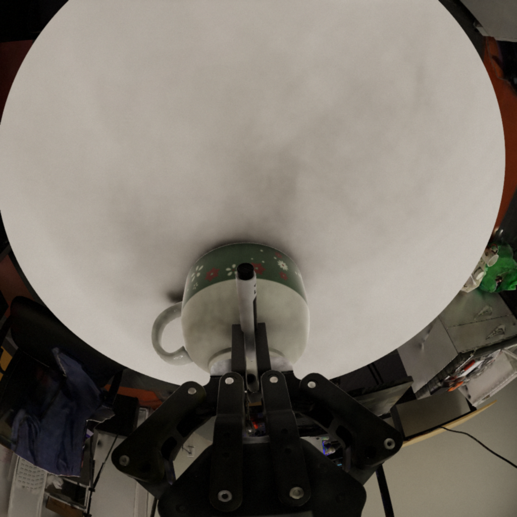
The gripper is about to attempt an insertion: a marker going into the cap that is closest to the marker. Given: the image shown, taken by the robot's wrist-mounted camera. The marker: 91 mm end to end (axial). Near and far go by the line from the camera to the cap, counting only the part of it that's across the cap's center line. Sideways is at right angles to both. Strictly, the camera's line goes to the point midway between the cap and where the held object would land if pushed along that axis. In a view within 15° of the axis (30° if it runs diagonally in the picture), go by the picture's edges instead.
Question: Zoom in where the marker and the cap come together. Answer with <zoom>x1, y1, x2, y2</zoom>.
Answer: <zoom>210, 310, 310, 410</zoom>
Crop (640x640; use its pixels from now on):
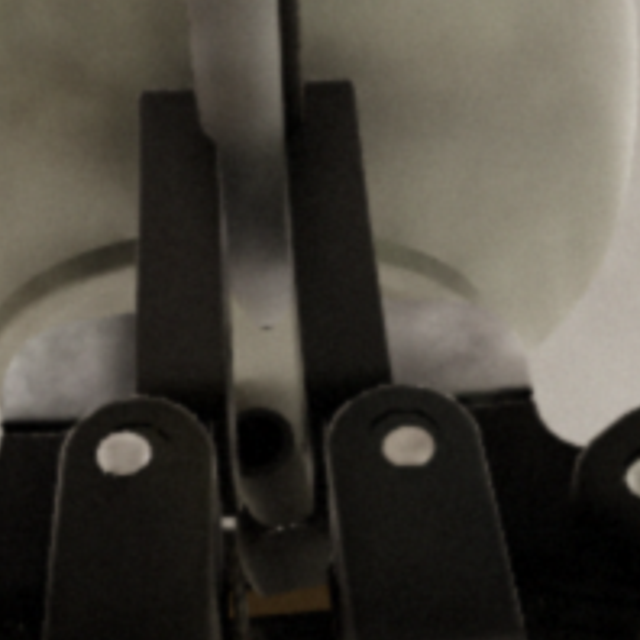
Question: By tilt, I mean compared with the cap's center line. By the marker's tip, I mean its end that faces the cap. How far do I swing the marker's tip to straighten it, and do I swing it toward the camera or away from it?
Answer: 4°, toward the camera
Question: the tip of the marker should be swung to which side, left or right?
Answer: right
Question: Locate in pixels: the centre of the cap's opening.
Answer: x=255, y=441
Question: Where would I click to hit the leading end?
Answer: x=266, y=328
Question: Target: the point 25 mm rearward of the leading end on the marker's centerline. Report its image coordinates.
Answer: x=258, y=215
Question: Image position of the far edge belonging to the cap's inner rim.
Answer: x=244, y=418
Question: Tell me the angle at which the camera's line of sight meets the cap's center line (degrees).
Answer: 27
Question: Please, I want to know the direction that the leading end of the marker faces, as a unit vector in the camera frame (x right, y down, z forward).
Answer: [0.01, 0.77, 0.63]
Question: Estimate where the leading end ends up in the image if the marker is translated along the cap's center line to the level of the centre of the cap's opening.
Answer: x=308, y=423
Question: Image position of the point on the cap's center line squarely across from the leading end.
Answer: x=207, y=348
